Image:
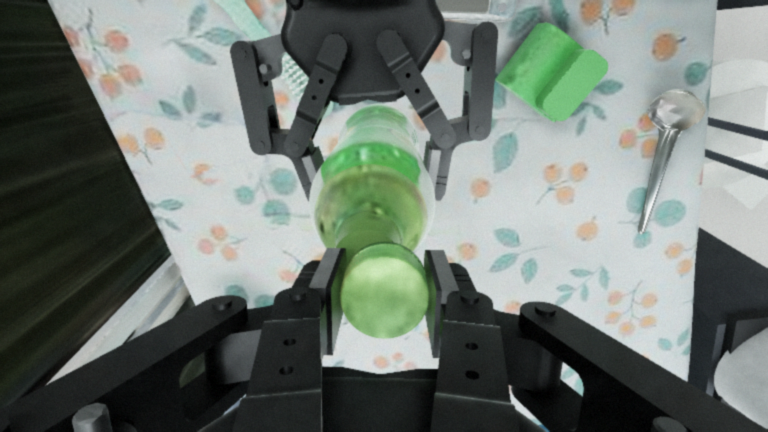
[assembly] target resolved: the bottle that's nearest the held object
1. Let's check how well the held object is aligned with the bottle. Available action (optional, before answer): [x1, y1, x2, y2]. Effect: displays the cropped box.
[300, 160, 490, 350]
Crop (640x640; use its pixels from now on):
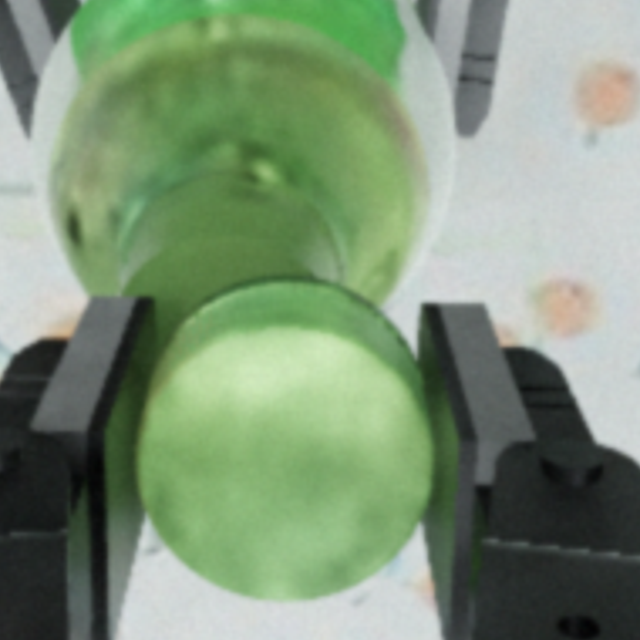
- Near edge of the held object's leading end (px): (296, 274)
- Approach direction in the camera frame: [0.02, -0.38, 0.92]
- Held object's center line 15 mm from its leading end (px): (284, 461)
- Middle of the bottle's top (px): (224, 338)

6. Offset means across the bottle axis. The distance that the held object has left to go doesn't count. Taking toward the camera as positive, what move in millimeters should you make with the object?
5.5 mm

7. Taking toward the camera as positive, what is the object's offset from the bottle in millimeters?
-5.5 mm
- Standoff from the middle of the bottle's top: 4.5 mm
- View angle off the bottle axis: 29°
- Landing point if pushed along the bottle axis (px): (287, 386)

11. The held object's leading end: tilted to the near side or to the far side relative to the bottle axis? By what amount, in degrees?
Far side, 10°

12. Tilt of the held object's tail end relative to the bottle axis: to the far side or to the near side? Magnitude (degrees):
Near side, 10°

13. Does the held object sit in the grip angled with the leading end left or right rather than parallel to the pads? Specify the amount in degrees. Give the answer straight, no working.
0°

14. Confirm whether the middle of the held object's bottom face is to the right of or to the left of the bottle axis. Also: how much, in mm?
Right, 7.3 mm
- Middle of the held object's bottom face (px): (286, 406)
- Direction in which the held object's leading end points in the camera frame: [0.01, -0.21, 0.98]
